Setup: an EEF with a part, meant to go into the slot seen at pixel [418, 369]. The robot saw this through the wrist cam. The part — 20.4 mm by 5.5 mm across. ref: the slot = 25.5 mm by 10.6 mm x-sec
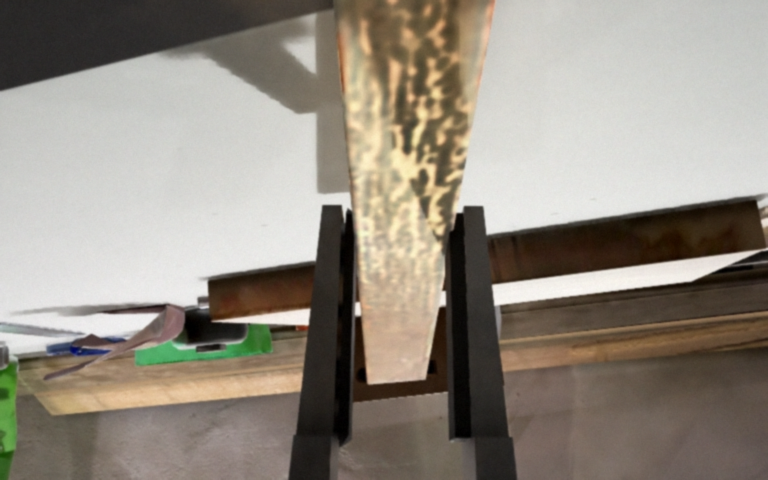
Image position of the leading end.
[395, 374]

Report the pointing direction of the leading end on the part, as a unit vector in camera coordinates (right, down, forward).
[0.00, 0.48, 0.88]

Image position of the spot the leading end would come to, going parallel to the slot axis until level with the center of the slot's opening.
[393, 363]

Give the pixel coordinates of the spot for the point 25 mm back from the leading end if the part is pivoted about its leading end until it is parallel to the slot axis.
[396, 377]

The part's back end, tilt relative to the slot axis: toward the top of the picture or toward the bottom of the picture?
up

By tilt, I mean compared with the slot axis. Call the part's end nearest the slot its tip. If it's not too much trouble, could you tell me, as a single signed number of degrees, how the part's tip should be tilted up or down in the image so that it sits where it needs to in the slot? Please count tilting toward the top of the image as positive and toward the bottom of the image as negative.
+19°

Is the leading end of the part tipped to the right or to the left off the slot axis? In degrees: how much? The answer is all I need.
1° left

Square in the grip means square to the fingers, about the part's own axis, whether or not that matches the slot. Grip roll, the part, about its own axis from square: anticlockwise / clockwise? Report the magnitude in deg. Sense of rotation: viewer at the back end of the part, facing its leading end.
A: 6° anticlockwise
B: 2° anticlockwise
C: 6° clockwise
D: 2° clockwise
A

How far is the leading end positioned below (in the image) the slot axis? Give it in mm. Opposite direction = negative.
-4.0

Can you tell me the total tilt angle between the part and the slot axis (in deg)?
19
